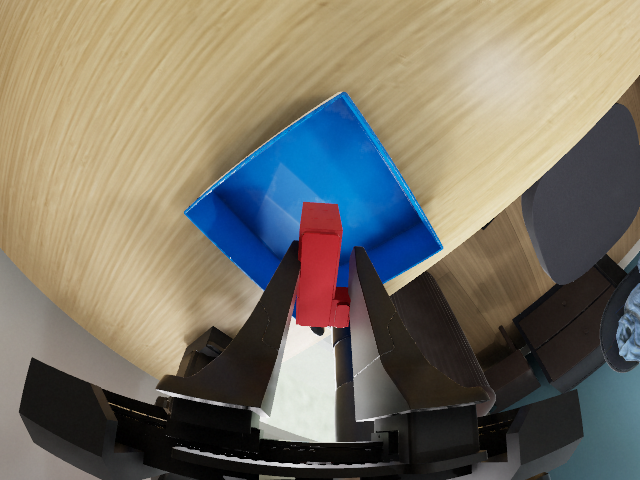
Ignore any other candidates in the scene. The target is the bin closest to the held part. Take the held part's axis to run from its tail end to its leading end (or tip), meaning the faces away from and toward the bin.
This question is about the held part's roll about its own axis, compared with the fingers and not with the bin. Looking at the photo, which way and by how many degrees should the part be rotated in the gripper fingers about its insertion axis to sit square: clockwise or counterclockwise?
clockwise, 3°
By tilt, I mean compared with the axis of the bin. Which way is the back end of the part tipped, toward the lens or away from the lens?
Toward the lens
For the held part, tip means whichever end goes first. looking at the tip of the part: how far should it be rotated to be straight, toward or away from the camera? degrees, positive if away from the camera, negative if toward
-3°
